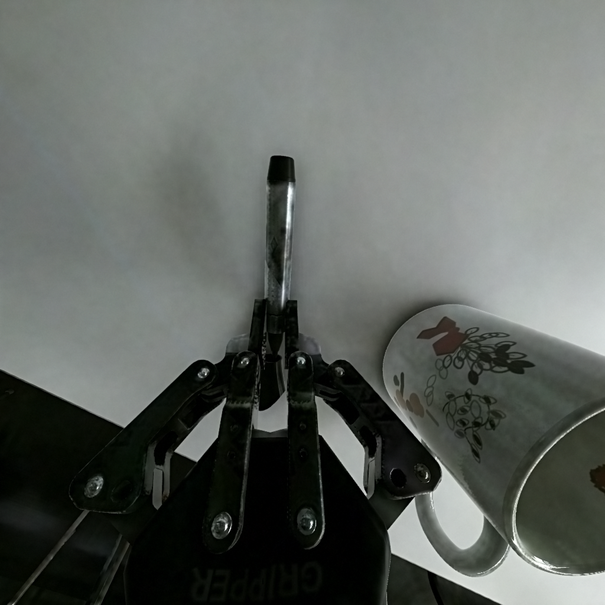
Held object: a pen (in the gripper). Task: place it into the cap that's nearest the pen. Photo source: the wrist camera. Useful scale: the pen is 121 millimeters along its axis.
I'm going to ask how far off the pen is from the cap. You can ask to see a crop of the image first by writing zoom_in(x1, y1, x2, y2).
zoom_in(220, 300, 320, 400)
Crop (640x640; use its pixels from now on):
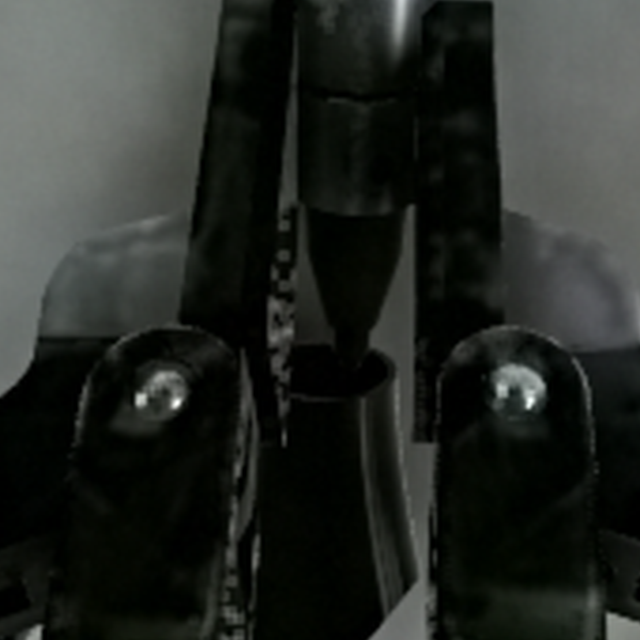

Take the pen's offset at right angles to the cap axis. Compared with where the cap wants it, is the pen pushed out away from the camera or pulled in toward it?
Pulled in

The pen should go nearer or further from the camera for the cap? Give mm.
Further, 3 mm.

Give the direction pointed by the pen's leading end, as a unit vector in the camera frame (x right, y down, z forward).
[-0.08, 0.92, 0.38]

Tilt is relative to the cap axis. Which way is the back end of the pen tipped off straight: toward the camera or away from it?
The back end is tipped toward the camera.

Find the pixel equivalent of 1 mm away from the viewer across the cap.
4.0

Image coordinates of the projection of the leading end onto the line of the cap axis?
(327, 358)

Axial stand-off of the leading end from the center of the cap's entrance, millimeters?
1 mm

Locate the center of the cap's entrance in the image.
(326, 369)

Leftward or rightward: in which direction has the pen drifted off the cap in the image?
Rightward

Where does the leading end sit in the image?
(350, 369)

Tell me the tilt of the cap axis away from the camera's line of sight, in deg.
65°

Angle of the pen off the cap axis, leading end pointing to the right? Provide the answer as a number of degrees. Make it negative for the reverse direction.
+1

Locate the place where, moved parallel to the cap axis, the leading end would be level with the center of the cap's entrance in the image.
(349, 381)
